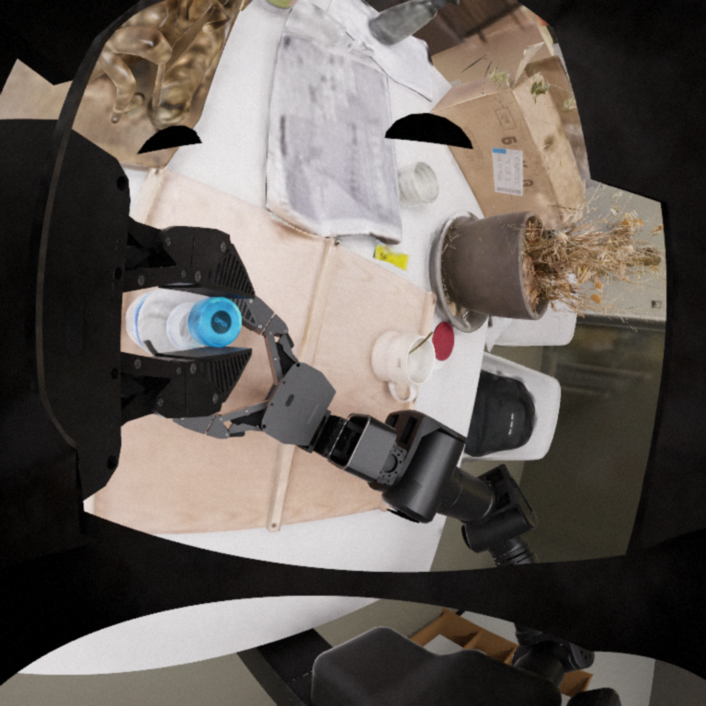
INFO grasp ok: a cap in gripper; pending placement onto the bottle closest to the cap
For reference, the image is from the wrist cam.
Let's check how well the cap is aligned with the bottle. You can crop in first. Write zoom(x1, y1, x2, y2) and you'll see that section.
zoom(140, 260, 260, 380)
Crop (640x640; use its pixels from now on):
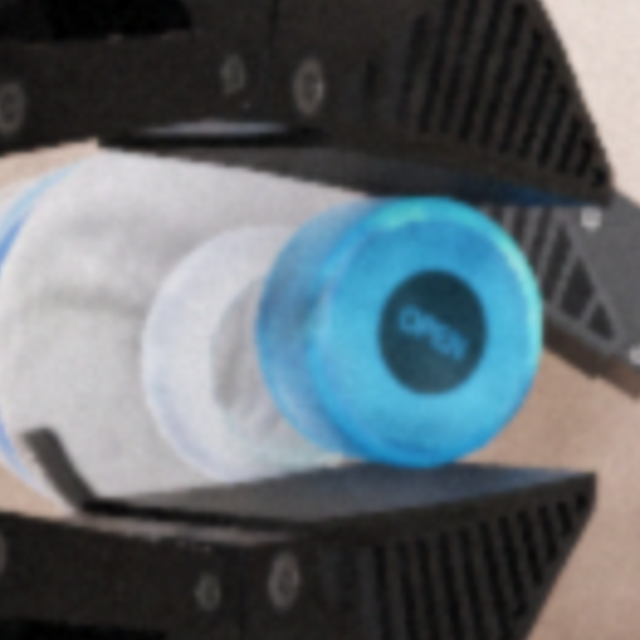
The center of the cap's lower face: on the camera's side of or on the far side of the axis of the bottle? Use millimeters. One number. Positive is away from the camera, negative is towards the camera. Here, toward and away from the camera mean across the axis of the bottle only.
+7.4
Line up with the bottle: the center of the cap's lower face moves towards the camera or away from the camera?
towards
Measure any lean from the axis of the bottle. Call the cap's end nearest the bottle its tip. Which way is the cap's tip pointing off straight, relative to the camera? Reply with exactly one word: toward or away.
toward
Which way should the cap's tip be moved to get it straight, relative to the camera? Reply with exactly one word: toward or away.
away
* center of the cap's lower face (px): (371, 328)
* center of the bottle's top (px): (299, 363)
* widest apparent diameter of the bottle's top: 212 px
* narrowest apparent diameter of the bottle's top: 193 px
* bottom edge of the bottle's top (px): (286, 468)
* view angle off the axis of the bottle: 16°
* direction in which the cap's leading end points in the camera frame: [-0.74, -0.10, 0.66]
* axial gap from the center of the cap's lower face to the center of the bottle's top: 3.9 mm
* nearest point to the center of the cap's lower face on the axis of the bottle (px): (308, 365)
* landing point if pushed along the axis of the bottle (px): (361, 327)
